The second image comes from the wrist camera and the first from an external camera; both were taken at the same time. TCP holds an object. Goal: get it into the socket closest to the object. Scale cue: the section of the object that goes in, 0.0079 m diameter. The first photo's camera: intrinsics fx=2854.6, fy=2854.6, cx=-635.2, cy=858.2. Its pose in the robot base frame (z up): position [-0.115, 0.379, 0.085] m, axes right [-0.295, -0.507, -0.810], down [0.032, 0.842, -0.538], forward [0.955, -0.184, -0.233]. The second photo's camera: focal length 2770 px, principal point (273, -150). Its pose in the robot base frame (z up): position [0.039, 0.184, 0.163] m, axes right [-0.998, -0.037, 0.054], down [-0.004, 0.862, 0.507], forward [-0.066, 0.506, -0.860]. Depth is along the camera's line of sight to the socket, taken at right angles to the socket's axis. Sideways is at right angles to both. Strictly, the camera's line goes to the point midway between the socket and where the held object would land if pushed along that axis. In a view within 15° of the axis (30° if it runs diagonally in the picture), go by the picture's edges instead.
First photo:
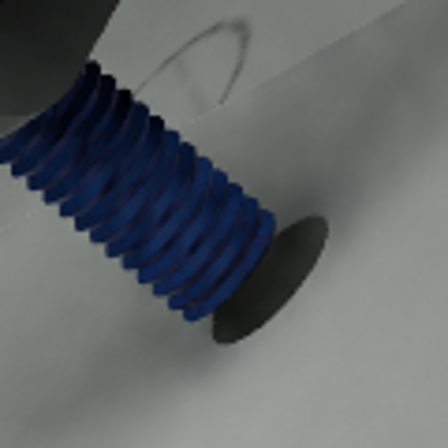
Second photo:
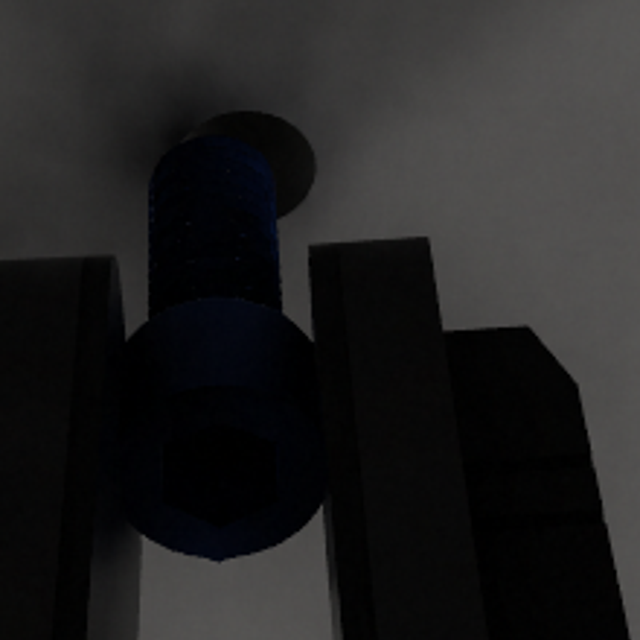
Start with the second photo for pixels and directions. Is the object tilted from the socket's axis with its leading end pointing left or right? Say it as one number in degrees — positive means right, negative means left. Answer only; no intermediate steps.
0.9

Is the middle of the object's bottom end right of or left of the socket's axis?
Left

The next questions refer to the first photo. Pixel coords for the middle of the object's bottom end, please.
(229, 269)

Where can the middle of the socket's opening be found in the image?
(267, 279)

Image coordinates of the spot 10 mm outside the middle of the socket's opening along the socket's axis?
(141, 179)

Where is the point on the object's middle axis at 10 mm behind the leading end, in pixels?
(106, 164)

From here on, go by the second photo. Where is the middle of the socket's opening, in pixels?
(244, 170)

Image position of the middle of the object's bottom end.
(211, 182)

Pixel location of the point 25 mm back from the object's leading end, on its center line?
(219, 441)

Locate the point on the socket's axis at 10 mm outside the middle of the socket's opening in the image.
(251, 271)

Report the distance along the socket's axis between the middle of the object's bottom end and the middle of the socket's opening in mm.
1.5 mm

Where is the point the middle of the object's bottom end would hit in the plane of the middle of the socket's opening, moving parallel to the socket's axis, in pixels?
(210, 167)

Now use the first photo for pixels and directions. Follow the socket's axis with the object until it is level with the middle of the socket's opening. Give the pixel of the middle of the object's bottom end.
(248, 283)

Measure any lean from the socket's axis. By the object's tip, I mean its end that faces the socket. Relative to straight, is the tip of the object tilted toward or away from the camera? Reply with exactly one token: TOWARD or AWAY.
TOWARD

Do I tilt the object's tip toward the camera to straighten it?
No.
